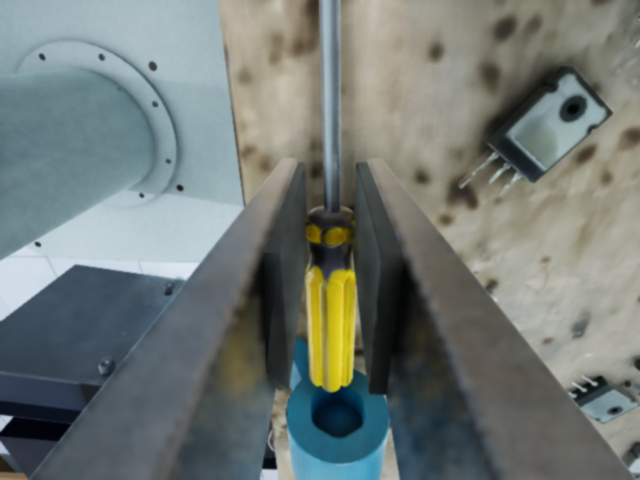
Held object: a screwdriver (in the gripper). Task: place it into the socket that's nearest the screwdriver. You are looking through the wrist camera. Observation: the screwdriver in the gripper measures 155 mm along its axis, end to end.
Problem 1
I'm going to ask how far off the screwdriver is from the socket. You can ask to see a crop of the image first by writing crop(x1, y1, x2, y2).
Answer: crop(200, 210, 470, 480)
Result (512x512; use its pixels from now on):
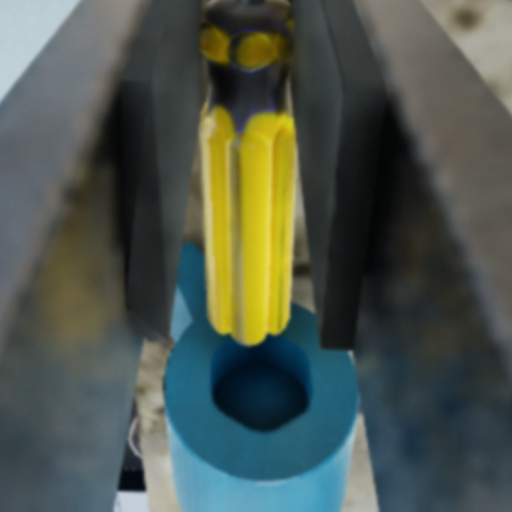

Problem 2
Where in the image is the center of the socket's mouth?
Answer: (260,376)

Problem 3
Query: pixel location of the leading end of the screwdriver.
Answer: (248,314)

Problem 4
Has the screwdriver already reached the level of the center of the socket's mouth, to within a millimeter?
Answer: no

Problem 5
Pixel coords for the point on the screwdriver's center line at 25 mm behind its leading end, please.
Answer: (248,220)

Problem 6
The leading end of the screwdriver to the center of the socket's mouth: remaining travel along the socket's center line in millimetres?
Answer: 3.6 mm

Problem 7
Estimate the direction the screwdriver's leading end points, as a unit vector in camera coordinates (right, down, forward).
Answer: [0.02, 0.89, 0.46]

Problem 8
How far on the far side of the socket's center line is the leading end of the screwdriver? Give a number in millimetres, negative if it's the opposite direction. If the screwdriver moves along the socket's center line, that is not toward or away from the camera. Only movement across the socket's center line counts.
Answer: 10.9

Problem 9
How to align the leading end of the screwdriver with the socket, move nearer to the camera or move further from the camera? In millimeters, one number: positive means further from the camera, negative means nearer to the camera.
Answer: -10.9

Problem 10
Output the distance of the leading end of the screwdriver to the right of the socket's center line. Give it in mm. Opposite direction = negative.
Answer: -2.5

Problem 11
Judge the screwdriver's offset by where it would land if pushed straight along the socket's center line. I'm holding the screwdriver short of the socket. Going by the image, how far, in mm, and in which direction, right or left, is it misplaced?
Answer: 2.5 mm, left

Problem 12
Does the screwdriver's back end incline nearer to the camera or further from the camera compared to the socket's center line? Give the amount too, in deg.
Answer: 3° further

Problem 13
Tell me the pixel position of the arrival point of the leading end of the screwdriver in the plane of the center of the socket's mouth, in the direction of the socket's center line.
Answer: (248,325)
